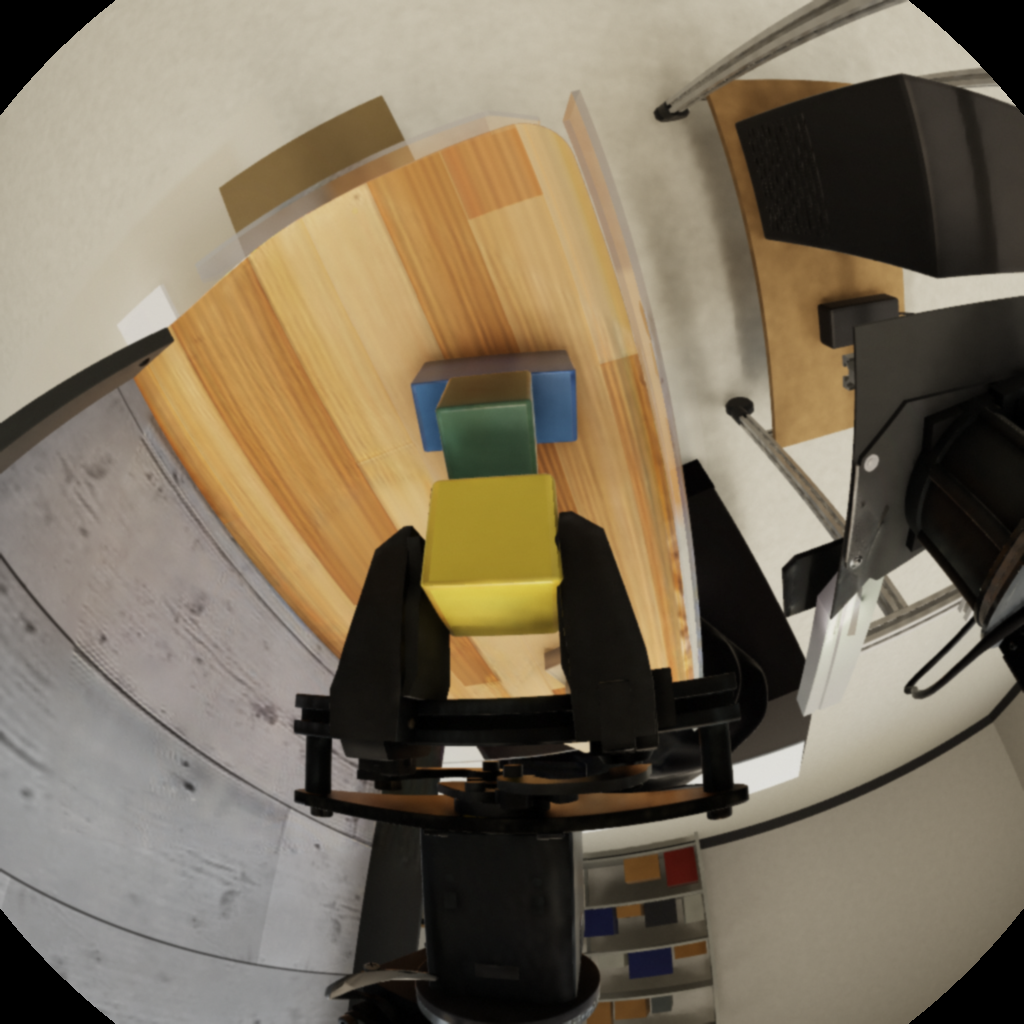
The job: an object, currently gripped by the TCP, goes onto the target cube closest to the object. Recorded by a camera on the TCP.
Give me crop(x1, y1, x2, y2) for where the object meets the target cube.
crop(280, 330, 580, 630)
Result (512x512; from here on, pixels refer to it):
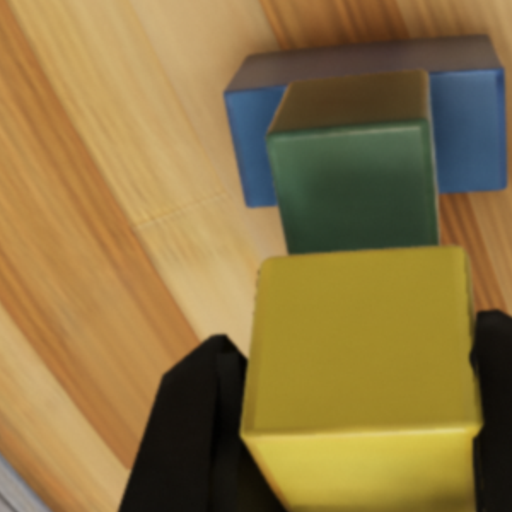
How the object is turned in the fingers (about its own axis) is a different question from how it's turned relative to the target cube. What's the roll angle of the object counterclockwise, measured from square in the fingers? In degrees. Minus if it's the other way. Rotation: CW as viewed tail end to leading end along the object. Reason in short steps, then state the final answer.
Across its leading end, its midline runs from (278, 315) to (469, 305)
Square in the fingers, that would run from (281, 321) to (469, 299)
So it's rolled about 6° clockwise
Final answer: -6
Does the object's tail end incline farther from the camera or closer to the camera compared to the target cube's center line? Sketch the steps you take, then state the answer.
If it were straight, the object would be seen about 36° from end-on
It's seen about 54° from end-on
Its tail end leans 54 - 36 = 18° farther from the camera, so its leading end points closer to the camera
Final answer: farther
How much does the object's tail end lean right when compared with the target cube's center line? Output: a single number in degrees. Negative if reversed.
4
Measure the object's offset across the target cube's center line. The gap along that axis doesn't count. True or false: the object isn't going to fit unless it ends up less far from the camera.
True
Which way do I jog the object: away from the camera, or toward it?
toward
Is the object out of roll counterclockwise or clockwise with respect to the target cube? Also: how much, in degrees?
clockwise, 1°
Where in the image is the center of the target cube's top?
(355, 204)
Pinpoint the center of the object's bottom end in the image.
(373, 310)
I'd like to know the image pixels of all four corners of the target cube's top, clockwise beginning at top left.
(262, 135), (428, 119), (440, 268), (291, 279)
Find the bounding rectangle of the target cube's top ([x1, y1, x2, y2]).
[262, 119, 440, 279]
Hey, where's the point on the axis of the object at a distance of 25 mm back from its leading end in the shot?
(371, 458)
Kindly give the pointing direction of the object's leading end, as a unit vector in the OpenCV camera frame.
[-0.01, -0.81, 0.59]
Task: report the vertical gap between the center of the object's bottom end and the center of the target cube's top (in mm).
27.0 mm
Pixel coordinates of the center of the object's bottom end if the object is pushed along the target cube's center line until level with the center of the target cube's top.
(379, 224)
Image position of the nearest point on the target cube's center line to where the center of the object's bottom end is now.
(343, 287)
